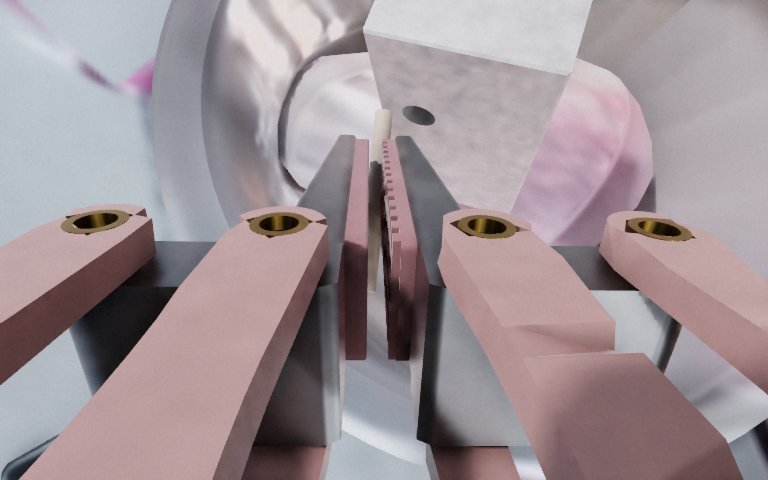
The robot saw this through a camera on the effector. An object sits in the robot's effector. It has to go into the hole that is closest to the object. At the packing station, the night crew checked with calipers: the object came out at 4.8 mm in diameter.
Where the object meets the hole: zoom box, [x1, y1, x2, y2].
[290, 0, 550, 260]
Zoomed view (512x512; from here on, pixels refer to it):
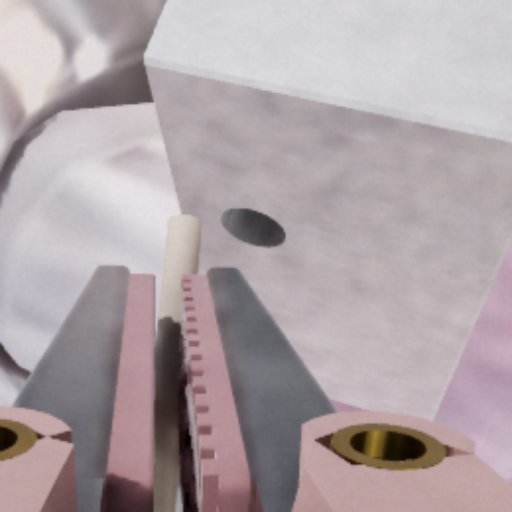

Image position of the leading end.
(185, 223)

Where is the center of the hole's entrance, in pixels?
(253, 228)

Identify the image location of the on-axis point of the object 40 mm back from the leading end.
(156, 511)

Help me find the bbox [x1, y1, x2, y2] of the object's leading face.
[167, 214, 202, 231]

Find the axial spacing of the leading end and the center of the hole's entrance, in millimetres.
7.5 mm

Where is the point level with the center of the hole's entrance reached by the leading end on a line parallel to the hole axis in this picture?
(203, 176)

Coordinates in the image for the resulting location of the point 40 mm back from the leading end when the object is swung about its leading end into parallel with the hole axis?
(81, 493)

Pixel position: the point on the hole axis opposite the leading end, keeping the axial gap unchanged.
(236, 272)

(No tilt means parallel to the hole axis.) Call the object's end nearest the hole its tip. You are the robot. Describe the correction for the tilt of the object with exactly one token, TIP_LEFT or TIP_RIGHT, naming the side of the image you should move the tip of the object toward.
TIP_RIGHT

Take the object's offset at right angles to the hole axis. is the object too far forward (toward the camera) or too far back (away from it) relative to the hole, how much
too far forward, 8.5 mm

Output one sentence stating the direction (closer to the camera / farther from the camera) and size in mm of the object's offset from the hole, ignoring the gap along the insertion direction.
The object is 8.5 mm closer to the camera.
